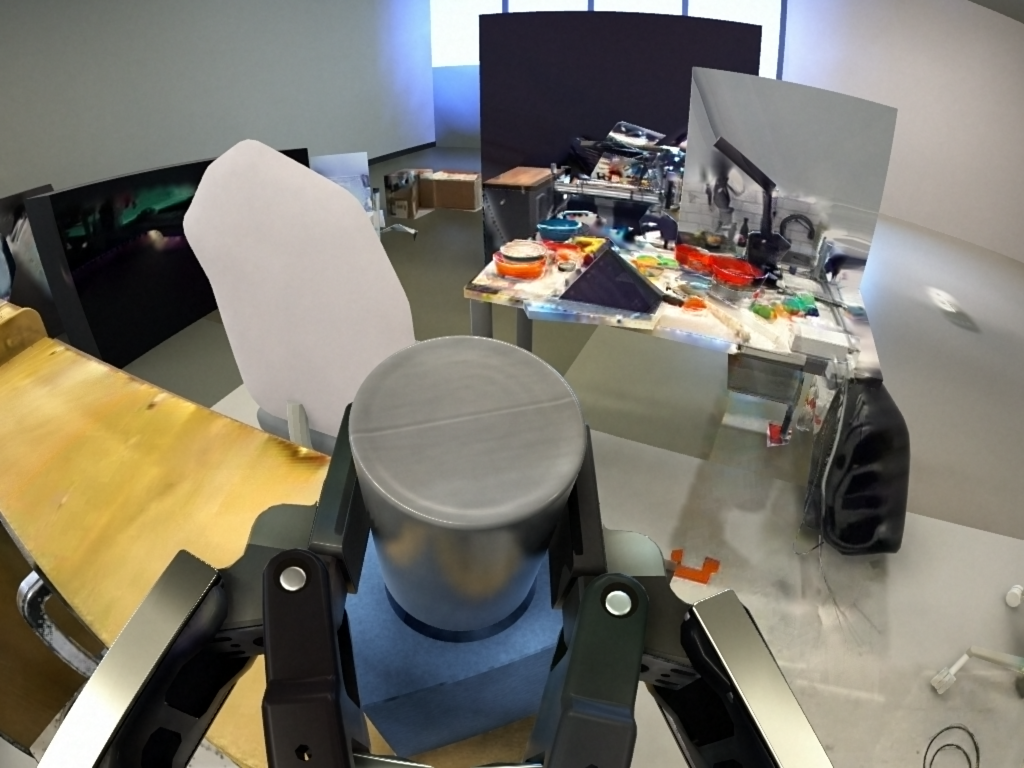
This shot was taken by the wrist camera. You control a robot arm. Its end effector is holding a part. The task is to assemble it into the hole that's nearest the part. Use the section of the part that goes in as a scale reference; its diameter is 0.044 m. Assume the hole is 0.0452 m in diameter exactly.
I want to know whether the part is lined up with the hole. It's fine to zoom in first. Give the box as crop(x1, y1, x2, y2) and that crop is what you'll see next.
crop(150, 248, 670, 768)
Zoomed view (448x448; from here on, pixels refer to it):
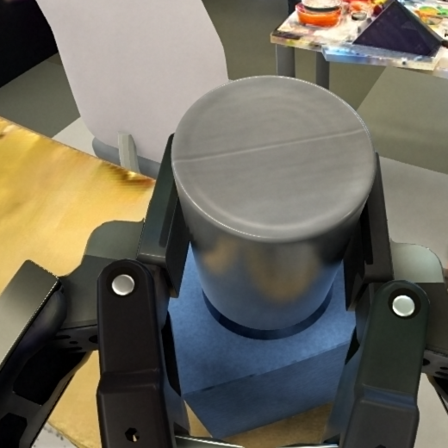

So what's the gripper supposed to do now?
Swing the part's tail end 5 degrees left and 14 degrees to the far side, pivoting on its lower end. Then guide it straight in.

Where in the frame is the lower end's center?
(265, 265)

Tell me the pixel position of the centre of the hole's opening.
(266, 281)

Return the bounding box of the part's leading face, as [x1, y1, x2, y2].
[198, 207, 332, 330]

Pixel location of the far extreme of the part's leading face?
(259, 207)

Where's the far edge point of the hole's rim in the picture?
(260, 232)

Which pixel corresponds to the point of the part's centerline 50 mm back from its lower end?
(274, 179)

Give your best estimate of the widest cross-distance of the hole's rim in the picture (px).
131 px

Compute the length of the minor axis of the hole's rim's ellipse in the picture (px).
107 px

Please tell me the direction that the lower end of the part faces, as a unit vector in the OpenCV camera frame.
[-0.13, 0.67, 0.73]

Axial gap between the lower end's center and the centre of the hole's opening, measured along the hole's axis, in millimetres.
9 mm

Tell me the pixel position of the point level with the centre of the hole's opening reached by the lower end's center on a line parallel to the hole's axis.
(267, 281)
